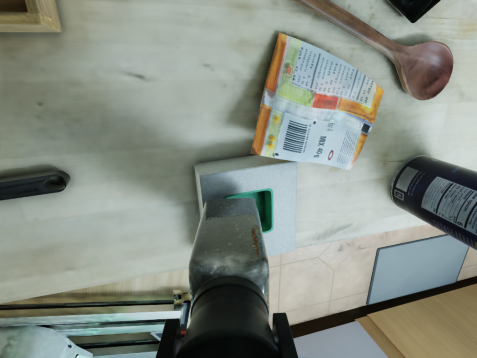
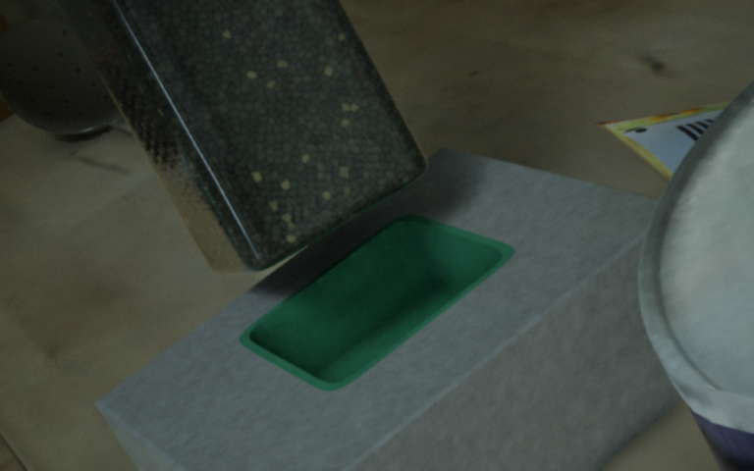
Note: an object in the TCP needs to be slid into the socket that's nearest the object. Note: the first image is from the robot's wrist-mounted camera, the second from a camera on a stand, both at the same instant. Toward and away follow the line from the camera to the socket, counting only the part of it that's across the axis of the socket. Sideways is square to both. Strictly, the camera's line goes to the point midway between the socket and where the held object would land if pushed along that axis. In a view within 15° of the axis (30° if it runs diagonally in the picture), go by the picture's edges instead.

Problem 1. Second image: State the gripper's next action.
Swing the object's tail end 16° toward the camera, pivoting on its leading end. Turn it 2° counterclockwise, as seen from its tail end. Shift the object 2 mm right and 24 mm toward the camera. Then guide it straight in.
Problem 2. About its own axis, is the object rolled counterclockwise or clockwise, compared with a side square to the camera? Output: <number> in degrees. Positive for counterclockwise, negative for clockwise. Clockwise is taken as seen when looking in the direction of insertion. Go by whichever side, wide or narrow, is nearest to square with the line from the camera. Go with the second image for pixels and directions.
15
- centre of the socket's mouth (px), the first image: [248, 214]
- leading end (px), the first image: [231, 220]
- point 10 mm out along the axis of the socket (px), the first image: [251, 219]
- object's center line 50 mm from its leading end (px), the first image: [230, 244]
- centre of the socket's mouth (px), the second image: [371, 296]
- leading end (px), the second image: [320, 226]
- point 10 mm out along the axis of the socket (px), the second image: [352, 263]
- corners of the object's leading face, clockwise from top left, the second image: [213, 279], [373, 184], [437, 169], [260, 275]
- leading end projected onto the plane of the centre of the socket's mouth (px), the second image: [344, 267]
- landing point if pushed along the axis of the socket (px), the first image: [228, 214]
